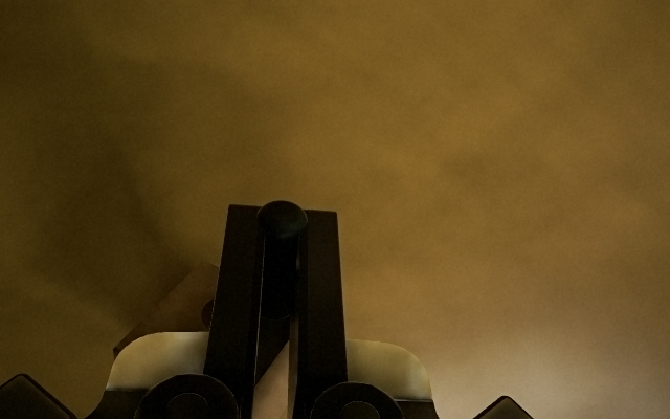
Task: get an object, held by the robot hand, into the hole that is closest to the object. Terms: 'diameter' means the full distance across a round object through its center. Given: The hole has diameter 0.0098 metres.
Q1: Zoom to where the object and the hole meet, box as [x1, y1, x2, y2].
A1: [140, 140, 360, 360]
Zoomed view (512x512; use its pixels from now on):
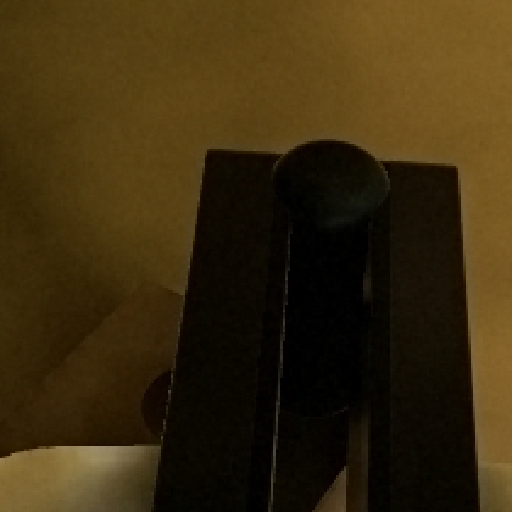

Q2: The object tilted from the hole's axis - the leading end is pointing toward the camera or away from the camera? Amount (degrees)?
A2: away, 3 deg

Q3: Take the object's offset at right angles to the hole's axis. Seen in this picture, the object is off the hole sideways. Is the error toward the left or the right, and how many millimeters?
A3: Toward the right, 8.9 mm

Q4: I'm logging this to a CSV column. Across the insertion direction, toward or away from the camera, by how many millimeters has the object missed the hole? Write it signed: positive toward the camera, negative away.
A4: -1.5

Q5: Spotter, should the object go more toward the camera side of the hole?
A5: Yes
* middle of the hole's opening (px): (201, 406)
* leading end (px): (310, 385)
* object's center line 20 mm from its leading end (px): (328, 214)
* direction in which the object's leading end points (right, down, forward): [-0.13, 0.75, 0.65]
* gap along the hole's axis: 1.3 mm
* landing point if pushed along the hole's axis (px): (309, 396)
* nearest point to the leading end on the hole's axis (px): (202, 395)
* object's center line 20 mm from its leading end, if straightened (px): (327, 206)
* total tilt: 3 deg
